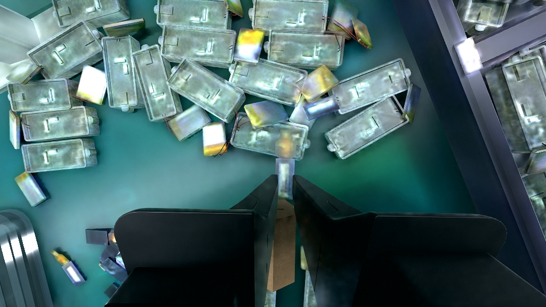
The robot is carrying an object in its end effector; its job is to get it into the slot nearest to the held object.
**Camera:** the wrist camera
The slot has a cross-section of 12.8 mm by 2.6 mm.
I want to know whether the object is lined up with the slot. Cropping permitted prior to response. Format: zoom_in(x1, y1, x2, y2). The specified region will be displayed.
zoom_in(220, 110, 340, 230)
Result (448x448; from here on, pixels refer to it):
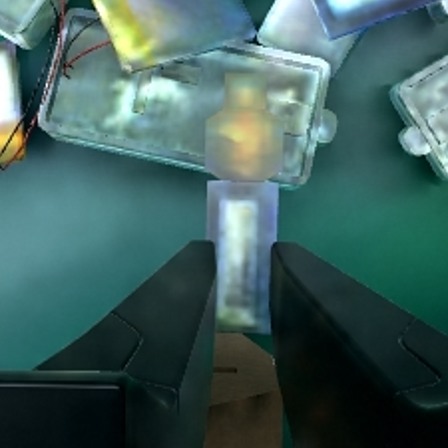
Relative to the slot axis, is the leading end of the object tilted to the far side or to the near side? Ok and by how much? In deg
Near side, 2 degrees
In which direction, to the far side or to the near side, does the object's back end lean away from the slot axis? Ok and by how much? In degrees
Far side, 2 degrees
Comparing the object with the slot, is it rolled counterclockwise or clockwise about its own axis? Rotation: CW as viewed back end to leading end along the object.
Clockwise
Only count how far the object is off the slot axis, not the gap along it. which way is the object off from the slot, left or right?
right
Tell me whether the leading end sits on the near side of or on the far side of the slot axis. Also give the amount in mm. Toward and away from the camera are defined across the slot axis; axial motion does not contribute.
Near side, 5.8 mm
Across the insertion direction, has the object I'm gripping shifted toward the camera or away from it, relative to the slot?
It has shifted toward the camera.
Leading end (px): (239, 332)
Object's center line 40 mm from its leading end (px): (243, 96)
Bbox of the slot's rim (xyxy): [164, 366, 236, 373]
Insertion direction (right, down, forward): [-0.01, 1.00, 0.07]
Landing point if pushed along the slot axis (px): (238, 383)
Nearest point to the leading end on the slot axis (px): (201, 320)
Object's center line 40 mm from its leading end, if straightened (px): (243, 96)
